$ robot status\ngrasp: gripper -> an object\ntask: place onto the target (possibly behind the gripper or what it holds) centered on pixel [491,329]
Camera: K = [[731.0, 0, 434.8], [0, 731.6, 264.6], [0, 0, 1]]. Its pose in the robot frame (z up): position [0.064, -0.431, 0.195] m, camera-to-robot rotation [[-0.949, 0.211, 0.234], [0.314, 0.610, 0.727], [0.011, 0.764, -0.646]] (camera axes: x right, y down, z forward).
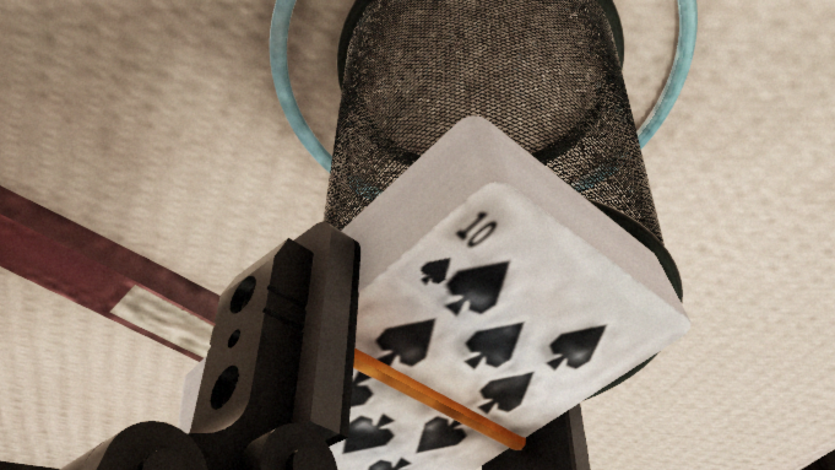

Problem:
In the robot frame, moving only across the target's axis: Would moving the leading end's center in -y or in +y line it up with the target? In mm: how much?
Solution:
21 mm +y
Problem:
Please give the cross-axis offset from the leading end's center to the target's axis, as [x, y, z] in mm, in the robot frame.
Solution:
[-10.7, 21.0, 0.0]
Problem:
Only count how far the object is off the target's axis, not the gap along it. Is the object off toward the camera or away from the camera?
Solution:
toward the camera
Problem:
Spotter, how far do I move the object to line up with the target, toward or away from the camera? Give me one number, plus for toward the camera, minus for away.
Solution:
-17 mm
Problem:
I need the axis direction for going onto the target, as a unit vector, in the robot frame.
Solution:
[0.00, 0.00, -1.00]
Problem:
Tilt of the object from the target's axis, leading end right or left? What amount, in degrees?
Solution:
8 deg left
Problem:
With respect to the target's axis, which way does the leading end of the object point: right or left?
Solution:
Left
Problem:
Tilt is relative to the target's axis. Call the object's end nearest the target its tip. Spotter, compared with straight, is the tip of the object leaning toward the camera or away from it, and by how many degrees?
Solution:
Away from the camera, 6°
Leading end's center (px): (415, 320)
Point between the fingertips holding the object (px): (429, 339)
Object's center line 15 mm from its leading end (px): (426, 379)
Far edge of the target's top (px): (488, 420)
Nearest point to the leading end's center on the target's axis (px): (493, 364)
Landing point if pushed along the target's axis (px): (416, 284)
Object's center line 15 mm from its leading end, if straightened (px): (415, 385)
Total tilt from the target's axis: 10 deg
